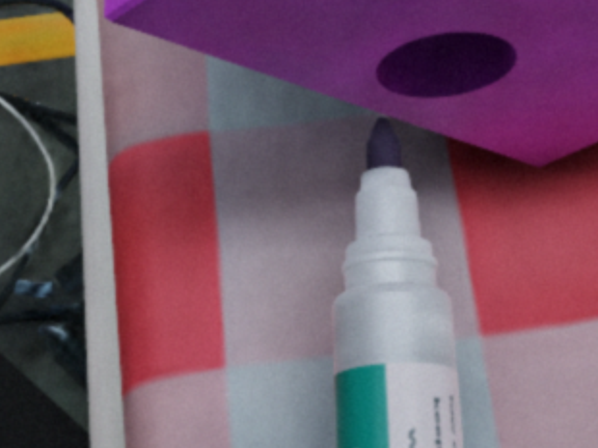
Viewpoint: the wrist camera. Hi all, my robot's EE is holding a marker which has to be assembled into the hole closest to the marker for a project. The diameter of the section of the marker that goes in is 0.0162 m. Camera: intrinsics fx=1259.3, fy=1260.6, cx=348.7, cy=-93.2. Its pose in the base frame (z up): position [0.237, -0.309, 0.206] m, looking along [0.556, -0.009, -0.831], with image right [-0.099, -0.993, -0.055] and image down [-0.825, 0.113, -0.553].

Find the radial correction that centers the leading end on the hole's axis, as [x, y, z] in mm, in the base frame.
[0.0, -9.8, 8.2]
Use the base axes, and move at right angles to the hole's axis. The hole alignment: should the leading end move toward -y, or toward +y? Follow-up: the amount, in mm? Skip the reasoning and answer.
-y, 10 mm
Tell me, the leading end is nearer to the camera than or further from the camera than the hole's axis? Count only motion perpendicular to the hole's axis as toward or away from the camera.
further
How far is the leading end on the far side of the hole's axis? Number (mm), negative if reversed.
8
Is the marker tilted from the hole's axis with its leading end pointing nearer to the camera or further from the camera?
nearer
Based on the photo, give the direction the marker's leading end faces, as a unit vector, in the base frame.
[1.00, -0.07, 0.04]
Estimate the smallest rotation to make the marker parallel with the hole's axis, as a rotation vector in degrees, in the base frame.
[0, 2, 4]
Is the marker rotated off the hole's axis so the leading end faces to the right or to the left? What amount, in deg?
right, 4.0 deg
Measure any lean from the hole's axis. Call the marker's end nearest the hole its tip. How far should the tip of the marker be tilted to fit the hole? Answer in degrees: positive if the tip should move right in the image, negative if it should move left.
-4.0°
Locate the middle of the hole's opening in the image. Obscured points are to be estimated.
[446, 66]
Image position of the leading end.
[382, 117]
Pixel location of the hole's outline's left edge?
[375, 75]
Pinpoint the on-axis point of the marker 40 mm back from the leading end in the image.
[397, 407]
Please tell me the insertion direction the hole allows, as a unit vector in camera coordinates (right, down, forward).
[-0.10, -0.83, 0.56]
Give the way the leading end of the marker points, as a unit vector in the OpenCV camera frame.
[-0.03, -0.85, 0.52]
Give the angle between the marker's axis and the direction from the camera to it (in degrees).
68.2 deg
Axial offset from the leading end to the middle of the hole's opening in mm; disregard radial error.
3 mm
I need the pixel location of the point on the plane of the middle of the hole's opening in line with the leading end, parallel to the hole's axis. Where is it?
[379, 98]
